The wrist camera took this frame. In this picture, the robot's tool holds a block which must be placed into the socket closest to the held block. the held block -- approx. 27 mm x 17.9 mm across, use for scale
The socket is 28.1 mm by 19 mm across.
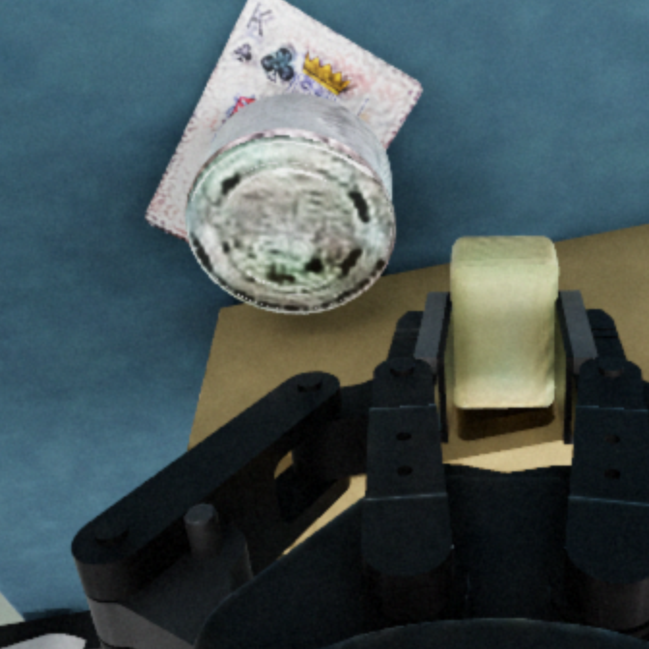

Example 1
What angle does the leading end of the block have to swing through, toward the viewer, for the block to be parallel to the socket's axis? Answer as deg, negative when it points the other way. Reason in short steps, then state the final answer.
If it were straight, the block would be seen about 46° from end-on
It's seen about 60° from end-on
Its back end leans 60 - 46 = 14° away from the viewer, so its leading end points toward the viewer
=> -14
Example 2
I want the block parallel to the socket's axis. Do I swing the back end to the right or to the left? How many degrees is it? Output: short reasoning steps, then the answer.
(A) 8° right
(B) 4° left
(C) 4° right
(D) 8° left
Leading end at (504, 397)
30 mm back along its center line: (503, 293)
If it were straight, that would be at (489, 309)
The difference has a component of 16.4 px to the right
At about 4.08 px/mm, that's 16.4 / 4.08 = 4.0 mm
Its back end leans asin(4.0 / 30) = 8° that way, so its leading end points to the left
=> D
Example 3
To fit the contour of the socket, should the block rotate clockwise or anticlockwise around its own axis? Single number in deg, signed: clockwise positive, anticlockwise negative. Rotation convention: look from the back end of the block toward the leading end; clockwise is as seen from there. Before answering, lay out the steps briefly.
Across its leading end, its midline runs from (455, 397) to (553, 397)
Matched to the socket, that would run from (455, 400) to (552, 394)
So it's rolled about 7° clockwise
=> -7
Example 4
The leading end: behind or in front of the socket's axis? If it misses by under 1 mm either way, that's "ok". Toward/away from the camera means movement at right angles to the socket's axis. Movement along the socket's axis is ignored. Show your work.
Leading end at (504, 397), socket at (504, 407)
Gap along the axis ≈ 3.7 mm
Pushed straight in, it lands at (505, 407)
Its miss has a component of 0.0 px away from the viewer
Scale that way ≈ 2.68 px/mm
Offset = 0.0 / 2.68 = 0.0 mm
=> ok
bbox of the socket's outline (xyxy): [453, 376, 556, 441]
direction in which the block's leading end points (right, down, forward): [0.05, 0.92, 0.38]
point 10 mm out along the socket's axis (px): (500, 380)
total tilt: 16°
